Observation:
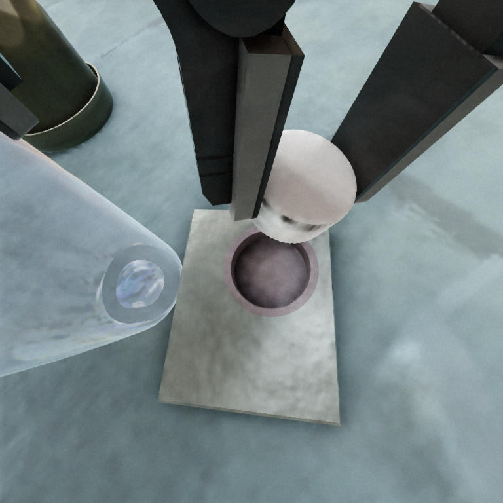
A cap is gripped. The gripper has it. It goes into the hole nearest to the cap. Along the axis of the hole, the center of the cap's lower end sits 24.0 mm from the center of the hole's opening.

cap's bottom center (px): (287, 202)
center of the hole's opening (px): (269, 266)
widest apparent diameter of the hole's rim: 80 px
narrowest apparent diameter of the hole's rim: 78 px
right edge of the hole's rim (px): (310, 272)
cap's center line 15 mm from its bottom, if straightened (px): (292, 173)
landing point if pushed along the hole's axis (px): (282, 229)
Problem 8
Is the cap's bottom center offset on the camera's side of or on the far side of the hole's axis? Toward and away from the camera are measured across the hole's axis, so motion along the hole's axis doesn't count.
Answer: far side
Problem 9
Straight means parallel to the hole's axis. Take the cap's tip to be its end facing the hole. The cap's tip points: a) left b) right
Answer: a
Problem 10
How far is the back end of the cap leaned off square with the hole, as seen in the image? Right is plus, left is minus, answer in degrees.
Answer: 15°
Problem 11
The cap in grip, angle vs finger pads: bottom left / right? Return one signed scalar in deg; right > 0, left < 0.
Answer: 0
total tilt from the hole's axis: 15°
